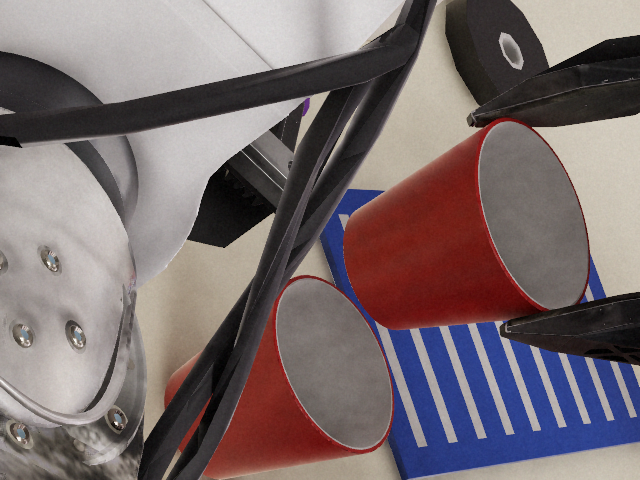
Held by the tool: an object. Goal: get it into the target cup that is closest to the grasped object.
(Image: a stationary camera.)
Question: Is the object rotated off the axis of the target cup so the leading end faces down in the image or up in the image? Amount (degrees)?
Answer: Up, 5.6 degrees
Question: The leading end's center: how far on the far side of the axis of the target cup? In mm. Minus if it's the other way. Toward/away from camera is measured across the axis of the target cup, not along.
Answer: -5.1
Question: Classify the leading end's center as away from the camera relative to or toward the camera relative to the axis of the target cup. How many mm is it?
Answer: Toward, 5.1 mm
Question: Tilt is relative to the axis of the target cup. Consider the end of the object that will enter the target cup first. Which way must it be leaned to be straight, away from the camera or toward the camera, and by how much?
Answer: Toward the camera, 2.7°
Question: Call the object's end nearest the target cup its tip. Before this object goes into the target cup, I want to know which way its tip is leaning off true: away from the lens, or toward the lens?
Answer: Away from the lens
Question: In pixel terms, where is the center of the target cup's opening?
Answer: (335, 362)
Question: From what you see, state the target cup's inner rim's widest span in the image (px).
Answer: 178 px
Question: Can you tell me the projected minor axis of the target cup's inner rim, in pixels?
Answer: 94 px
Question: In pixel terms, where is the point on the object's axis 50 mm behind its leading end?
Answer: (534, 215)
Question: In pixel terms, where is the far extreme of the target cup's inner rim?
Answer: (376, 342)
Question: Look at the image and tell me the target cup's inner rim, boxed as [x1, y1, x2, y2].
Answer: [277, 280, 390, 447]
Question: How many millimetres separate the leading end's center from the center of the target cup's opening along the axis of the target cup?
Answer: 29.6 mm
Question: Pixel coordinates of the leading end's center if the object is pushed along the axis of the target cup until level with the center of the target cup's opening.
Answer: (299, 308)
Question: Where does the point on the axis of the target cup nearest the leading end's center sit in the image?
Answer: (418, 324)
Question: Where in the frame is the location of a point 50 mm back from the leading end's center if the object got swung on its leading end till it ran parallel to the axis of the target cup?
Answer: (531, 196)
